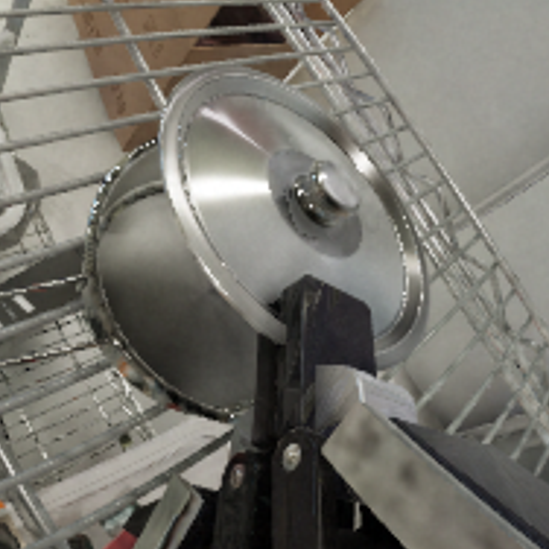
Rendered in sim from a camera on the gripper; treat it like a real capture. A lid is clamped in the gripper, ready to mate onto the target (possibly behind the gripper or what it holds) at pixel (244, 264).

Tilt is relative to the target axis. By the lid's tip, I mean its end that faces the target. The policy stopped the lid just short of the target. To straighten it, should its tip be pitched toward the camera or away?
Its tip should be pitched away from the camera.
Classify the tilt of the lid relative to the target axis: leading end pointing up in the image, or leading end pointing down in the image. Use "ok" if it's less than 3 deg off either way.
ok
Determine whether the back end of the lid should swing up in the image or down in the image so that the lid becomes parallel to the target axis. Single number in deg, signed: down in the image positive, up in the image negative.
0
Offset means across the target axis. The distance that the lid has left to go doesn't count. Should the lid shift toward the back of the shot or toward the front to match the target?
Toward the front
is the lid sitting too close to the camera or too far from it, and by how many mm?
too far from the camera, 6 mm
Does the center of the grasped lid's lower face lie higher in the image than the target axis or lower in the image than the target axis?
higher
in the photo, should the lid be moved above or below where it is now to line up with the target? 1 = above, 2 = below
2
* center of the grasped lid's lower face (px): (306, 210)
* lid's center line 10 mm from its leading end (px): (330, 190)
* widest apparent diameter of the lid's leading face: 305 px
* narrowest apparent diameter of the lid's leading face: 174 px
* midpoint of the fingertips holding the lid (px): (315, 304)
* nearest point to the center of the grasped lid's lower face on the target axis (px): (298, 225)
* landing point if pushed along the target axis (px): (252, 250)
